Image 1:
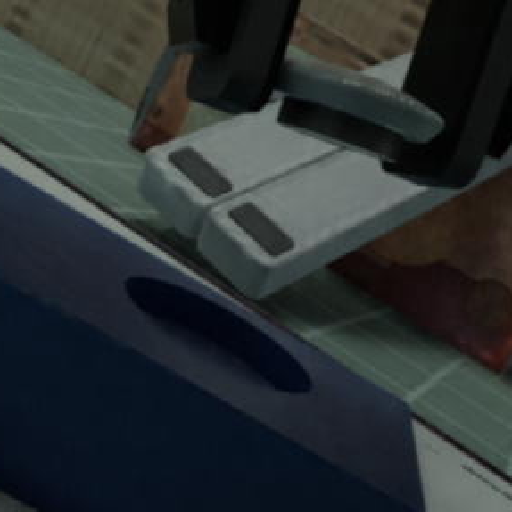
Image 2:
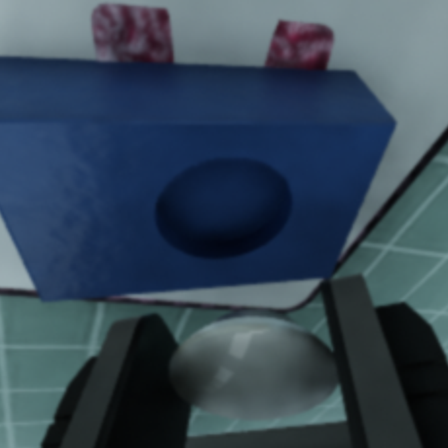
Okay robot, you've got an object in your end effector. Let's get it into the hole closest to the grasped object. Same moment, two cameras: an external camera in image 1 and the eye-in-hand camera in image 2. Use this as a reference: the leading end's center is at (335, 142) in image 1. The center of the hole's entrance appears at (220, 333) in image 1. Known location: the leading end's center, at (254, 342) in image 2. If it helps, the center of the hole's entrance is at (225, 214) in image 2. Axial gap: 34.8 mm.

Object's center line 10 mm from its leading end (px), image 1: (356, 77)
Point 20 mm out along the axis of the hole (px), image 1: (283, 224)
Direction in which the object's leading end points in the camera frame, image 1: [-0.31, 0.94, 0.15]
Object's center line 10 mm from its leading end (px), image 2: (254, 393)
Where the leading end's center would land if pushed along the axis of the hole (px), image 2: (227, 214)
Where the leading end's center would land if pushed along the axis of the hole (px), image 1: (223, 335)
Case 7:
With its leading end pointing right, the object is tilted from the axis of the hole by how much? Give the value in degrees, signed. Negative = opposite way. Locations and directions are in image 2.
10.7
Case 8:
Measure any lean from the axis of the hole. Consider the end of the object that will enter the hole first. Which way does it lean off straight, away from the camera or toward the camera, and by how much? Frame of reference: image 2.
Away from the camera, 8.6°
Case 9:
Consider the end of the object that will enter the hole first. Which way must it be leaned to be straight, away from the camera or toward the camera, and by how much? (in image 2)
Toward the camera, 8.6°
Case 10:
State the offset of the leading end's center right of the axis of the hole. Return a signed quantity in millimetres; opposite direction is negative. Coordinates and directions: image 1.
0.5
